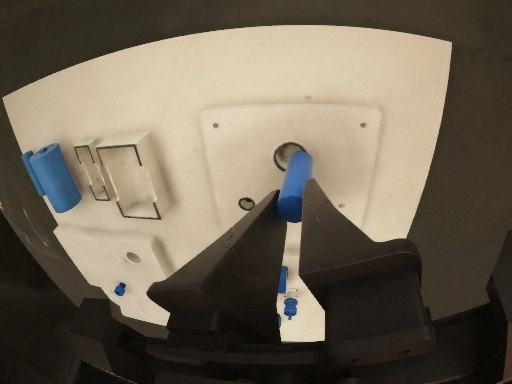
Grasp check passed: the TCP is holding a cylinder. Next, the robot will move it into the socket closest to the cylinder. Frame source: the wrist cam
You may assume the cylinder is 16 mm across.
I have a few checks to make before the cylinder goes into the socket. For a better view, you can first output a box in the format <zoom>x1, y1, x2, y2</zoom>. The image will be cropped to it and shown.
<zoom>220, 110, 340, 230</zoom>
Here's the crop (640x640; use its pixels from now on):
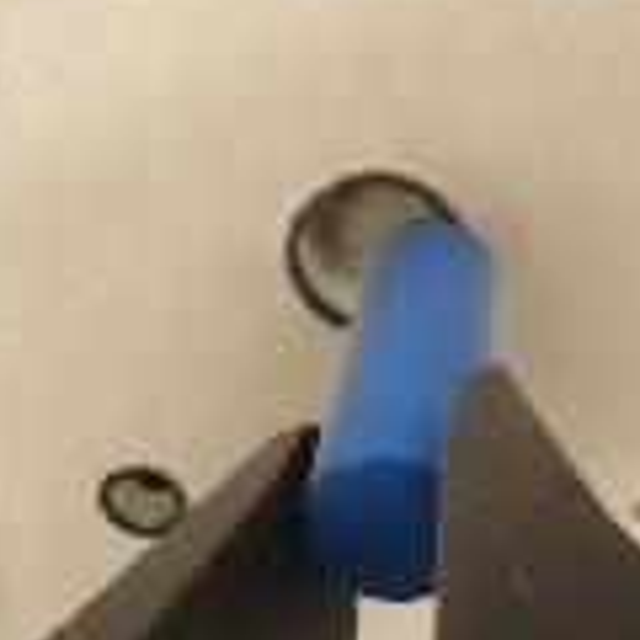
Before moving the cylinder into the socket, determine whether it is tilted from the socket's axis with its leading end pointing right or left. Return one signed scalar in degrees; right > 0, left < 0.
5
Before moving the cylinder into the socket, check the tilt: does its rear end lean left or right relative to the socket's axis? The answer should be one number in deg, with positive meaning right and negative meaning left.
-5
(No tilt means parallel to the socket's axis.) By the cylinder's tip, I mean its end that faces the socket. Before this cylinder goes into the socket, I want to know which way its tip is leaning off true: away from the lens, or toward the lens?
Away from the lens
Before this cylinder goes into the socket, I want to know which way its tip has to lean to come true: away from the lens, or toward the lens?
Toward the lens
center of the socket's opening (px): (377, 254)
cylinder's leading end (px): (431, 279)
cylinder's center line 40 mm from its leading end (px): (401, 472)
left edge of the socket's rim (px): (299, 254)
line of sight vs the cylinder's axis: 26°
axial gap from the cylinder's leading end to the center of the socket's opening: 6 mm
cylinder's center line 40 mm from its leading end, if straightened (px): (437, 490)
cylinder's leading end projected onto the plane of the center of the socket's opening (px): (430, 257)
